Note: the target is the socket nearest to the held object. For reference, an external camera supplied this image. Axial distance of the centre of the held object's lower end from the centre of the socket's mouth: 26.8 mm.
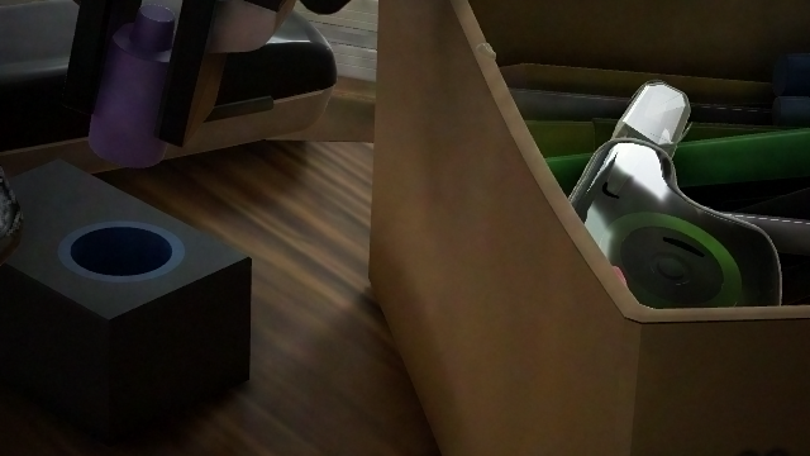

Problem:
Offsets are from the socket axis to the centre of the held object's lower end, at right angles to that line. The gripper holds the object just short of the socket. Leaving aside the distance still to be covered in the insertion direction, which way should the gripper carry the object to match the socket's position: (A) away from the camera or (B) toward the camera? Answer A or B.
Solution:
A

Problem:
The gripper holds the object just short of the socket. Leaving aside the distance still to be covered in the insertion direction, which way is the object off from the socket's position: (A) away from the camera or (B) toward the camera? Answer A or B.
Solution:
B

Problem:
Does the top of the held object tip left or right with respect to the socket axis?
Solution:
right

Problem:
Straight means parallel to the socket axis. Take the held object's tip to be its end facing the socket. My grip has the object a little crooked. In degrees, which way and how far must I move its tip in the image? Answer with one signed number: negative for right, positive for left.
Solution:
-11.4°

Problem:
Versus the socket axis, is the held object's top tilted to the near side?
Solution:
yes

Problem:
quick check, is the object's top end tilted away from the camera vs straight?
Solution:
no

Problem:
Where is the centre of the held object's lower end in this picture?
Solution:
[126, 148]

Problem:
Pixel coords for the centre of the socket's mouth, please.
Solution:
[121, 251]

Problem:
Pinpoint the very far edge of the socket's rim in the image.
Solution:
[121, 226]

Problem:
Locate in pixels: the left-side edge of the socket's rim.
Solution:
[70, 251]

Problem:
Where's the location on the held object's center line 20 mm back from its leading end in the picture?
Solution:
[144, 67]

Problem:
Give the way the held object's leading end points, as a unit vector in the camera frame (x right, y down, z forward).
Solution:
[-0.24, 0.84, 0.49]

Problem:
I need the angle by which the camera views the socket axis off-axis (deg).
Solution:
61.2

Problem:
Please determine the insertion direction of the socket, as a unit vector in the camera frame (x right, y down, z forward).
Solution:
[-0.04, 0.88, 0.47]

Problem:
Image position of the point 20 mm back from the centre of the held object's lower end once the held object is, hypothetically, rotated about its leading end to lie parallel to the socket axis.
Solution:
[125, 63]

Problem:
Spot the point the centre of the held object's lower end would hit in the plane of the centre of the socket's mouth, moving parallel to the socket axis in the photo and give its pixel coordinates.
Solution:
[126, 257]
